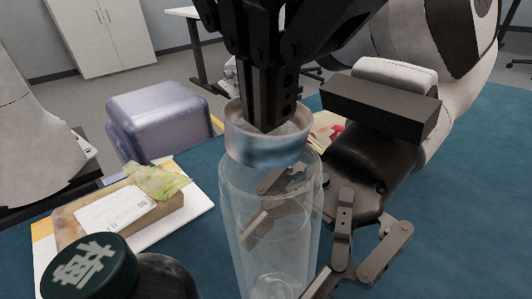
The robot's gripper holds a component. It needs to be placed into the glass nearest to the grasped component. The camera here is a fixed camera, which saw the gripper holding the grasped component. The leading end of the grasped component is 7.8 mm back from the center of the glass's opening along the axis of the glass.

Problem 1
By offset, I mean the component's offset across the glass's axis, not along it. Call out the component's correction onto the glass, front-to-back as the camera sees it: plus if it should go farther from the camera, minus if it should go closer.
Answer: -7.7 mm
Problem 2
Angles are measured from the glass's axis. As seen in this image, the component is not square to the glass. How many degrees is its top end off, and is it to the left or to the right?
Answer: 8 degrees, to the right
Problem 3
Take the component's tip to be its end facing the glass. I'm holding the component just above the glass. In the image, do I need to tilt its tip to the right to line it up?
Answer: Yes
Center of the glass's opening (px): [269, 162]
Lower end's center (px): [264, 144]
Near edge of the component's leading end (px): [265, 170]
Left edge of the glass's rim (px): [223, 164]
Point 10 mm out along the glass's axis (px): [268, 148]
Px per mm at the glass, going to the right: 1.7
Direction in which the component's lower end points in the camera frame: [-0.09, 0.81, 0.58]
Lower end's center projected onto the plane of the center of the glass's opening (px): [265, 154]
